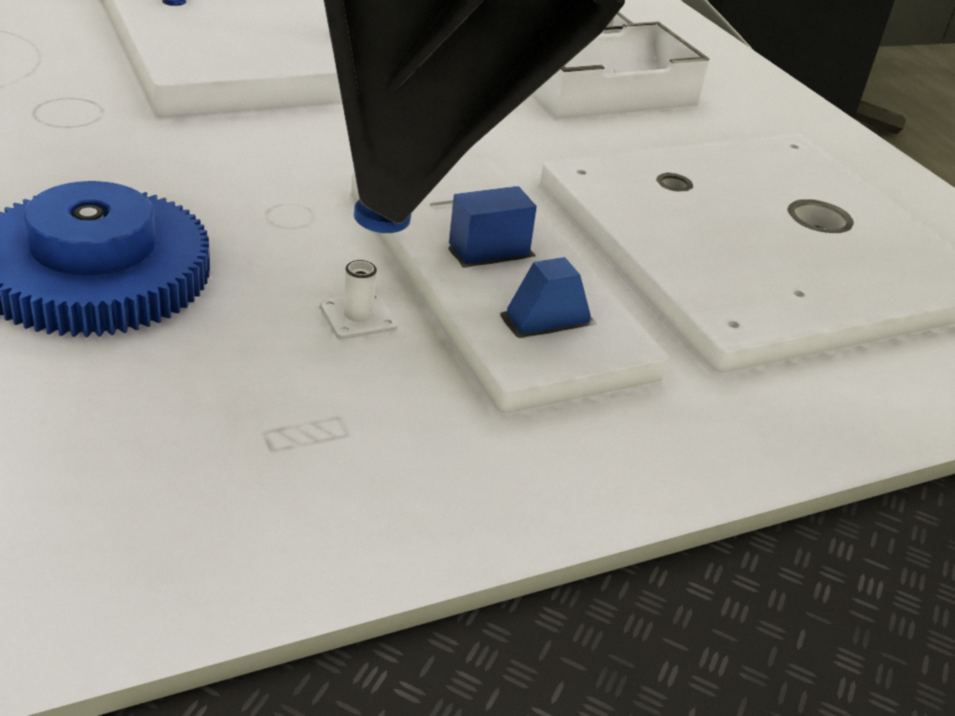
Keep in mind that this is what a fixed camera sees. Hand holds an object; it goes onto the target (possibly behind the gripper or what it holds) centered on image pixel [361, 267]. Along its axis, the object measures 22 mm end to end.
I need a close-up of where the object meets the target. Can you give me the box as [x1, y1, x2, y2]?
[290, 180, 460, 350]
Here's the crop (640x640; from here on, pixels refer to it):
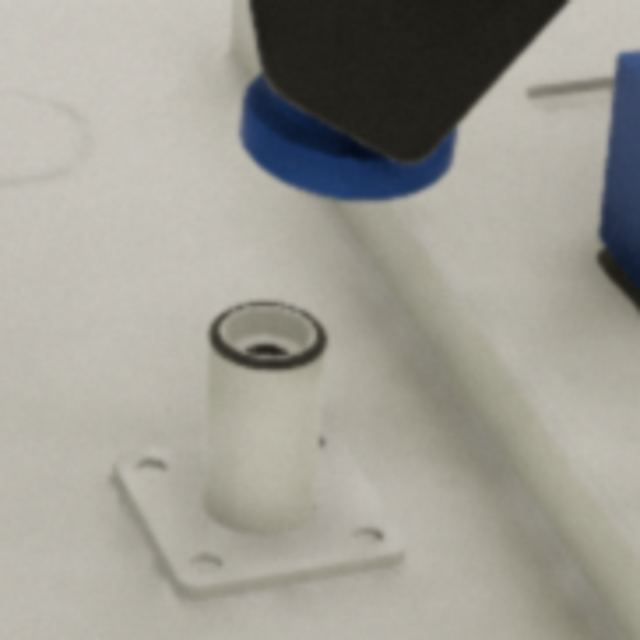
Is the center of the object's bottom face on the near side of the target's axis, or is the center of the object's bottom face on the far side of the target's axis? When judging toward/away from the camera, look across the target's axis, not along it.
Near side
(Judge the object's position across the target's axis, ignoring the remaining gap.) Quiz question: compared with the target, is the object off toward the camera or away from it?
Toward it
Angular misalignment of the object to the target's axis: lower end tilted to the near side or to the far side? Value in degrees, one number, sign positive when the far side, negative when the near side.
-1.3
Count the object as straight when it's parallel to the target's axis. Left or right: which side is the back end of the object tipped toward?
Right
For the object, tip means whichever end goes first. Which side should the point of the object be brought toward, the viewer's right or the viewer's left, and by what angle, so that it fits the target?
The viewer's right, 2.9°
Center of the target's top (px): x=268, y=331
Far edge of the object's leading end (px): x=348, y=97
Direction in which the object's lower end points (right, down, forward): [-0.16, 0.80, 0.58]
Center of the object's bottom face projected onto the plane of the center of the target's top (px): x=330, y=377
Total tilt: 3.2 degrees
